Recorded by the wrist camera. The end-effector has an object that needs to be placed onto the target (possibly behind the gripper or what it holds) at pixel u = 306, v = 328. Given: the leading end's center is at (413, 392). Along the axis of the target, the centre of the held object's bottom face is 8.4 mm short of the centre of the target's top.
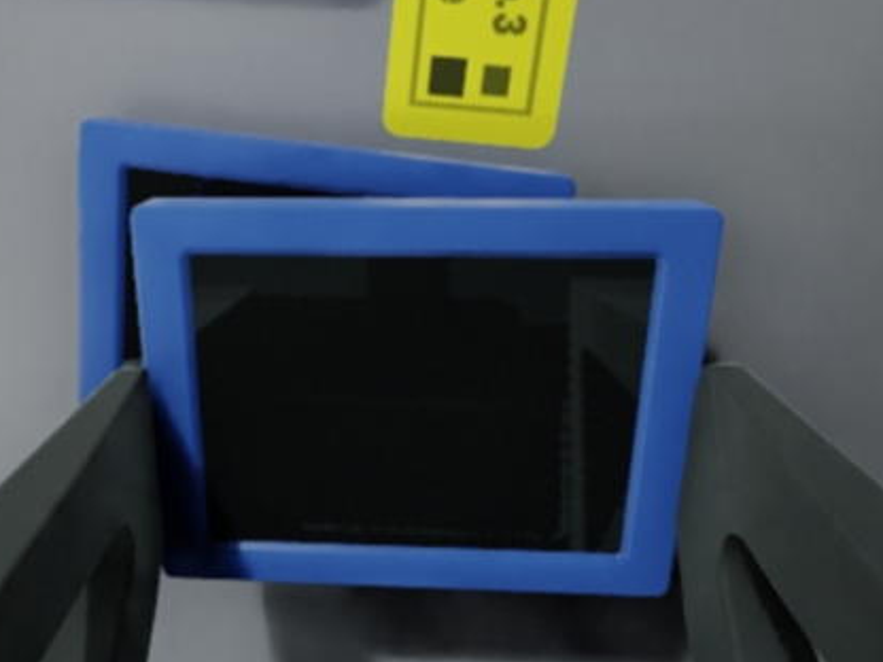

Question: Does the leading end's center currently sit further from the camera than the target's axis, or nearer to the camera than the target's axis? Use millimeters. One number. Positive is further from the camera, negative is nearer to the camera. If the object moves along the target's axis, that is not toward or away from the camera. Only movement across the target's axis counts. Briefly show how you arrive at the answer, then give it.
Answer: Leading end at (413, 392), target at (306, 328)
Gap along the axis ≈ 8.4 mm
Pushed straight on, it lands at (413, 365)
Its miss has a component of 14.6 px further from the camera
Scale that way ≈ 8.21 px/mm
Offset = 14.6 / 8.21 = 1.8 mm
Answer: +1.8
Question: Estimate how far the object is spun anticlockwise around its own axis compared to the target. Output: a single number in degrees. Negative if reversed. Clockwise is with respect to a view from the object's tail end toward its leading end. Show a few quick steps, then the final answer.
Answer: Across its leading end, its midline runs from (161, 386) to (676, 397)
Matched to the target, that would run from (161, 359) to (671, 426)
So it's rolled about 7° anticlockwise
Answer: +7
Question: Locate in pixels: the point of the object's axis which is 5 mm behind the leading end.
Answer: (414, 410)
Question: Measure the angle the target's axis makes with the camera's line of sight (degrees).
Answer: 18°
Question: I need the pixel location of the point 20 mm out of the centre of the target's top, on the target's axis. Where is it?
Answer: (278, 391)
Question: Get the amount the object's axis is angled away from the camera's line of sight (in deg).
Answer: 21°
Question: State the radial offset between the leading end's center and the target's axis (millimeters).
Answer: 13.1 mm
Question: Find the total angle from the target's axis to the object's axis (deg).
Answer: 1°
